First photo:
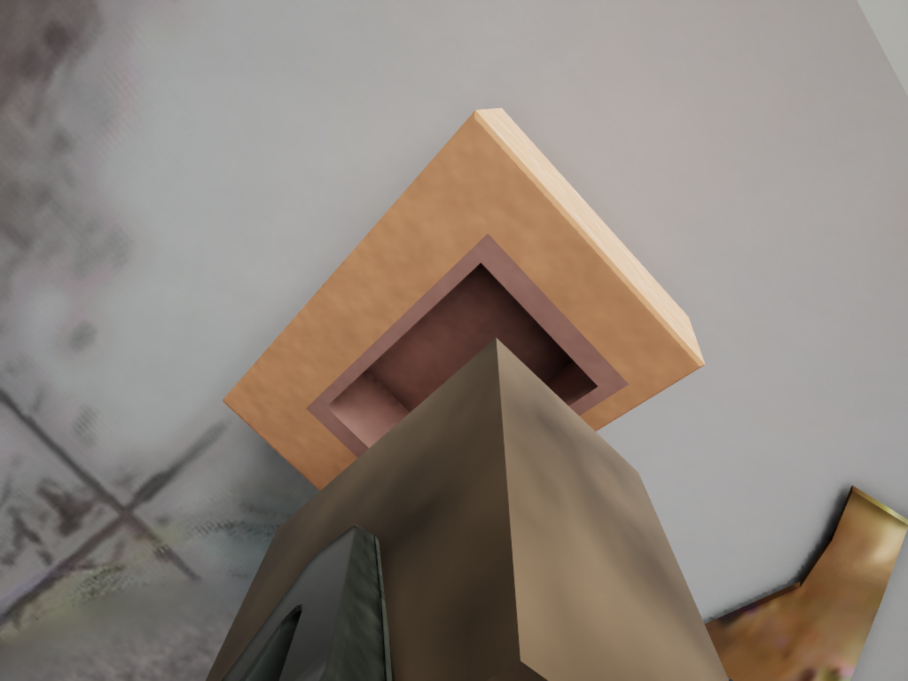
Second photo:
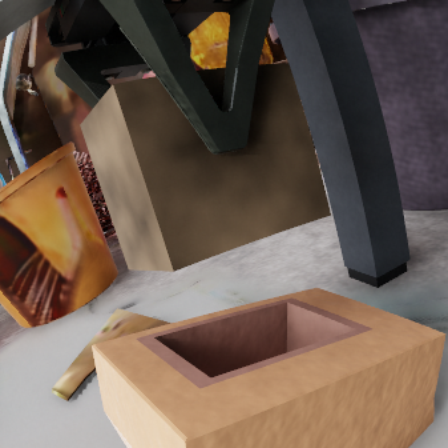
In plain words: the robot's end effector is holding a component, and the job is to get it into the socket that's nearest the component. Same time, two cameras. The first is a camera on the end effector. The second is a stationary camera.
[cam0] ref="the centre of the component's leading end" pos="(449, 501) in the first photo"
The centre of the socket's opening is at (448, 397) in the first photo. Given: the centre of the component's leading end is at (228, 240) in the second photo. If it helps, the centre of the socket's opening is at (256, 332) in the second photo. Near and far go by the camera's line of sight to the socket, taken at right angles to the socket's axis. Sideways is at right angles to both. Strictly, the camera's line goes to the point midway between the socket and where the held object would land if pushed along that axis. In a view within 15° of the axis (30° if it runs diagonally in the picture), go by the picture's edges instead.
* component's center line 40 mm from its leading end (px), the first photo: (438, 654)
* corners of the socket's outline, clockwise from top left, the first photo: (325, 407), (480, 262), (598, 386), (424, 501)
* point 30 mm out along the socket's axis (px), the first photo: (418, 452)
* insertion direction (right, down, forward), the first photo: [0.27, -0.41, 0.87]
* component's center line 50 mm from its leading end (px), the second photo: (196, 132)
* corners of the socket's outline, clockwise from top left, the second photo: (153, 337), (287, 302), (356, 329), (210, 378)
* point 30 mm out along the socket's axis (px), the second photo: (255, 268)
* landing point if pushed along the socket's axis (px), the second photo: (232, 328)
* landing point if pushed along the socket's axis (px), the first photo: (484, 413)
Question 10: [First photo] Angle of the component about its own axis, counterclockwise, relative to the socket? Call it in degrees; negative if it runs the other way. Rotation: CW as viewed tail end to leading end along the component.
-0.7
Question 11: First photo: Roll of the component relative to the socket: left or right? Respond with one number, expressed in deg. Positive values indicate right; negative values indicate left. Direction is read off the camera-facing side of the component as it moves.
0.7
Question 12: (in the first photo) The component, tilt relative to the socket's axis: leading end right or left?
left
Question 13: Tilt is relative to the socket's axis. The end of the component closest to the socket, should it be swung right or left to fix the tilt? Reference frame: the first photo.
It should be swung right.
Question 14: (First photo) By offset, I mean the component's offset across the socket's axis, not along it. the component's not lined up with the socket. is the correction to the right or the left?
to the left
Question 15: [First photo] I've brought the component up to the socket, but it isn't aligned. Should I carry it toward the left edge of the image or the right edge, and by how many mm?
The left edge, 12.8 mm
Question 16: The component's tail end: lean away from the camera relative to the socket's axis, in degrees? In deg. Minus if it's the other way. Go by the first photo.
-5.2
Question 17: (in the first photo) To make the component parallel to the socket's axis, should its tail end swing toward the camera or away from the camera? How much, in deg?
away, 5.2 deg
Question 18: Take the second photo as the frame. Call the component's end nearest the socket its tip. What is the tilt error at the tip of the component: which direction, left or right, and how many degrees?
Right, 12.9°
